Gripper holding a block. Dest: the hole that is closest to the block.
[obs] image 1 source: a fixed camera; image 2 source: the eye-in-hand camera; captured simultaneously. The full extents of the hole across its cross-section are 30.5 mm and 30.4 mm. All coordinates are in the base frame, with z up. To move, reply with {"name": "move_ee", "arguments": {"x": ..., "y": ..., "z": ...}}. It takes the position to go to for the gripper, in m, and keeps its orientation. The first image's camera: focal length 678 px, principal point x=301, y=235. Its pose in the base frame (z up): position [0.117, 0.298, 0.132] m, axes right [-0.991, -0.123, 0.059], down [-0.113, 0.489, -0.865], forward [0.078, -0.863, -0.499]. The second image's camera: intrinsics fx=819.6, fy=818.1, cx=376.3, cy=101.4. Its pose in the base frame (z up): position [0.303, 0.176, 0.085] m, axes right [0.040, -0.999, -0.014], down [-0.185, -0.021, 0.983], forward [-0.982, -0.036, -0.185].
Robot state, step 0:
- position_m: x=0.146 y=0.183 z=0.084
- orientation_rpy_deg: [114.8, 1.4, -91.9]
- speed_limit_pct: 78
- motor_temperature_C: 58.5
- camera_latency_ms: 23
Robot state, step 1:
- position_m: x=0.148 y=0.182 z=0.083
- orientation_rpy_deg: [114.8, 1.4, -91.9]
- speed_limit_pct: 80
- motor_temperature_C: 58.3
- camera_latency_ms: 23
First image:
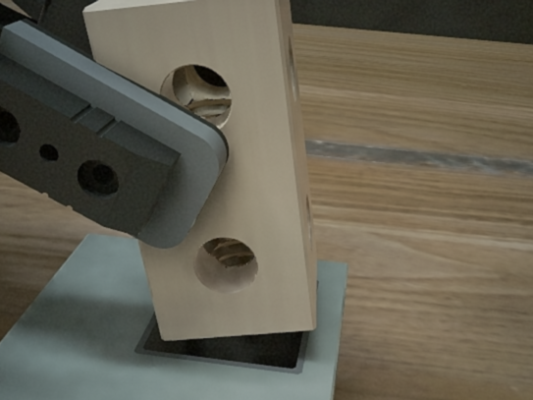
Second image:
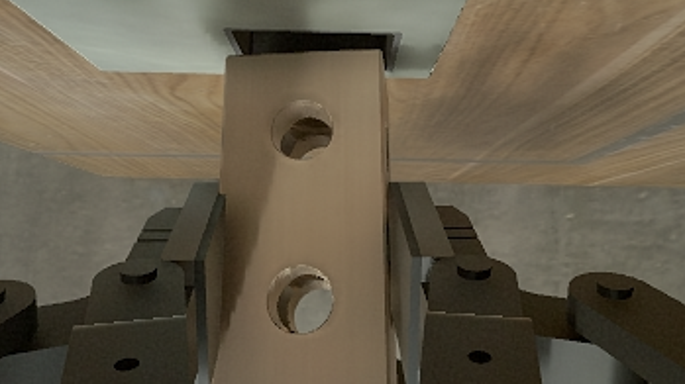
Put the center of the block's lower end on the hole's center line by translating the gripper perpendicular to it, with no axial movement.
{"name": "move_ee", "arguments": {"x": 0.151, "y": 0.182, "z": 0.083}}
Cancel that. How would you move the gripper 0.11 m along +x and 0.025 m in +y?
{"name": "move_ee", "arguments": {"x": 0.258, "y": 0.207, "z": 0.083}}
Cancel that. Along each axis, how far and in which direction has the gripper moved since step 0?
x=0.002 y=-0.001 z=-0.001
